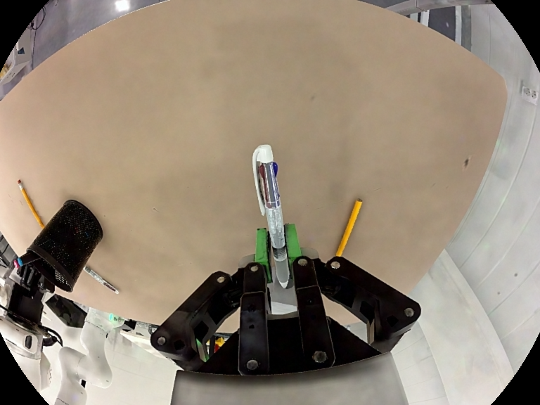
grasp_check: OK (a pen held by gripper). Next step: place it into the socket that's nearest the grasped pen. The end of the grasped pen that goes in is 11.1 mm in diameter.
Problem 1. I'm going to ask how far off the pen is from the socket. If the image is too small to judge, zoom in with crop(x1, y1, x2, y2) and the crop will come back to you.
crop(230, 240, 330, 340)
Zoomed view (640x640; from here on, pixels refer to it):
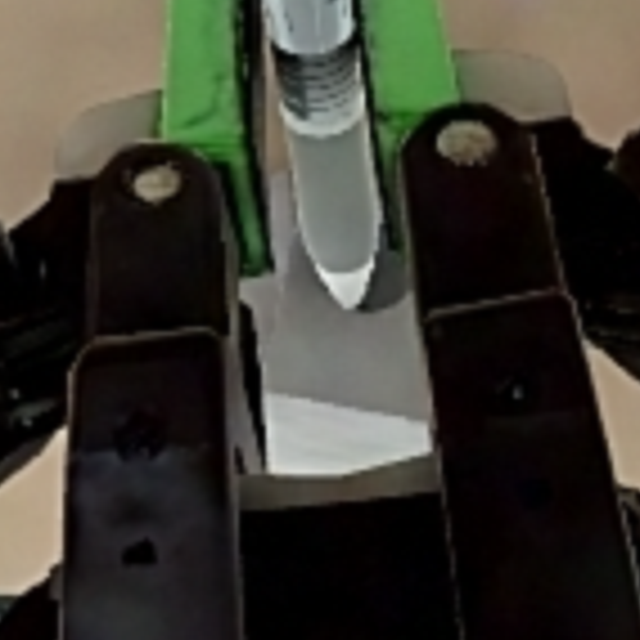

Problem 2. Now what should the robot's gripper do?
Swing the pen's back end 13 degrees right and 8 degrees closer to the camera, pivoting on its leading end. Shift the pen 7 mm farther from the camera. Then push it straight in.
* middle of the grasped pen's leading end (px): (350,299)
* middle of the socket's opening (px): (367,266)
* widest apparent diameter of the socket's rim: 100 px
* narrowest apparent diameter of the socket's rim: 90 px
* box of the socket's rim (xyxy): [318, 221, 416, 311]
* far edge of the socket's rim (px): (382,223)
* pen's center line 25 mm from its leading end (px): (337,213)
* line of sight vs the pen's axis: 30 degrees
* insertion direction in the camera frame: [-0.05, 0.67, 0.74]
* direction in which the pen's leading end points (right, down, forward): [0.12, 0.80, 0.59]
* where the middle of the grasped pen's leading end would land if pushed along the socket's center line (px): (348,304)
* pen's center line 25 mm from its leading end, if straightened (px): (369,243)
